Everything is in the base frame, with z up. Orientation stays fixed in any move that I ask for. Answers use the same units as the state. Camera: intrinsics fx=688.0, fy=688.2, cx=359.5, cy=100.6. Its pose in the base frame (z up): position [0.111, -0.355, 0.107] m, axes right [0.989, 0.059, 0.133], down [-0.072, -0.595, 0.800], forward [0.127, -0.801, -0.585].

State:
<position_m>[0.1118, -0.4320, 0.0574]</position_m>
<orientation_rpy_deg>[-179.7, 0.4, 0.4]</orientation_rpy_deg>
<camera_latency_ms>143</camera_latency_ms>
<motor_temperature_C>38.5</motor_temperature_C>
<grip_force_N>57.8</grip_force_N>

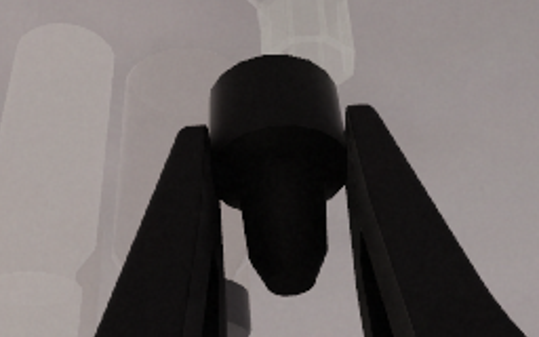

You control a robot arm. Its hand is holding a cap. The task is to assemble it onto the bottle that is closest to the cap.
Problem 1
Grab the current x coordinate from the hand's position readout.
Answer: 0.1118

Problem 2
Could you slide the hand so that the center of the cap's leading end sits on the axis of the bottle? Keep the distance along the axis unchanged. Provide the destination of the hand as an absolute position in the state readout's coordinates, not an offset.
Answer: [0.1171, -0.4298, 0.0574]

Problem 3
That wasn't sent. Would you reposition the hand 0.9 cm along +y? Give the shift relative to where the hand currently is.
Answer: [0.0000, 0.0090, 0.0000]
